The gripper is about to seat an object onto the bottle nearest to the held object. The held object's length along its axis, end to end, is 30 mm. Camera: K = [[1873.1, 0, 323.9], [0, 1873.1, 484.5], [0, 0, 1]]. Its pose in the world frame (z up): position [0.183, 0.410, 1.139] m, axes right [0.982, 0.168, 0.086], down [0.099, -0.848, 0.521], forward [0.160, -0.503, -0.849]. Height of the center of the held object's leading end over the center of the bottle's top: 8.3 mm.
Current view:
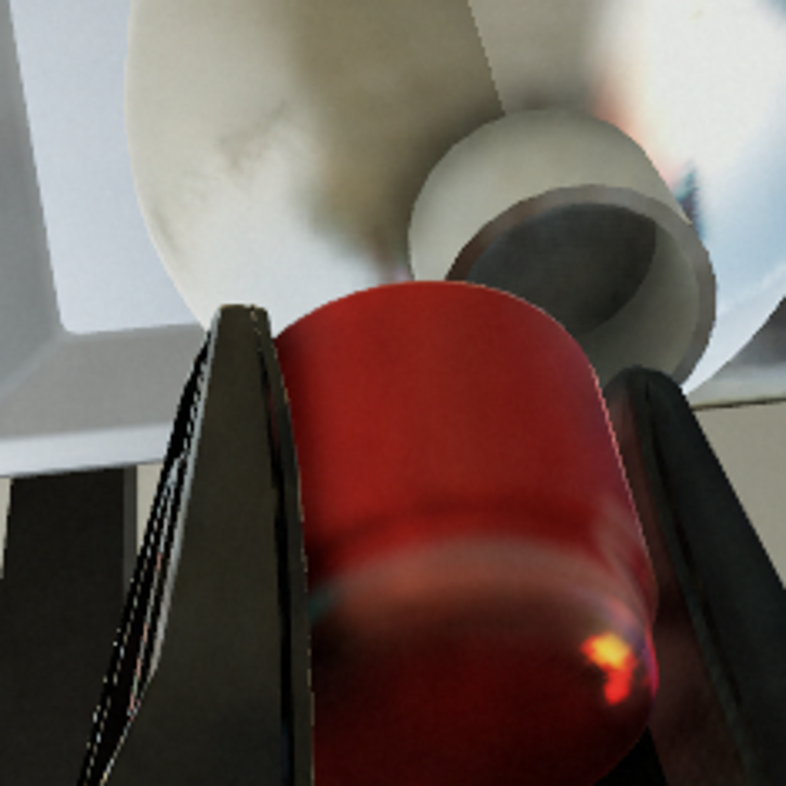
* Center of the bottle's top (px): (576, 318)
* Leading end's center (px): (410, 418)
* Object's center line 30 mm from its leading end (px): (467, 733)
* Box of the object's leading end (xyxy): [223, 268, 594, 548]
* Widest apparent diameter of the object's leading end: 374 px
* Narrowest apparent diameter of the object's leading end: 274 px
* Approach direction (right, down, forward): [-0.09, -0.52, 0.85]
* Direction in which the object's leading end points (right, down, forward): [-0.09, -0.69, 0.72]
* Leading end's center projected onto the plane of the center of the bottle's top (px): (396, 366)
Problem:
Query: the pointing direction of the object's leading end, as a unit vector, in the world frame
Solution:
[-0.04, 0.21, -0.98]
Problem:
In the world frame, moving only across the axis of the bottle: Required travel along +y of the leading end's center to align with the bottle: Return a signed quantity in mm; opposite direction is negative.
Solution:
6.0
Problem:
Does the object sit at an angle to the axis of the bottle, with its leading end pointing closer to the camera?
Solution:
Yes
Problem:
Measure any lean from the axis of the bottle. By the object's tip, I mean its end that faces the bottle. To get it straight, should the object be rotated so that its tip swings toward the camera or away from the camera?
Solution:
Away from the camera
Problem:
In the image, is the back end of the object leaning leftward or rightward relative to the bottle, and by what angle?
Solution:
Leftward, 4°
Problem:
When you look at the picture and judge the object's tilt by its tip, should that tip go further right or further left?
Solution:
The tip should go further left.
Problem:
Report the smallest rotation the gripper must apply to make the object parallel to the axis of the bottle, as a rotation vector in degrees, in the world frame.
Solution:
[-12, -2, 0]
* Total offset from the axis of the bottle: 14.5 mm
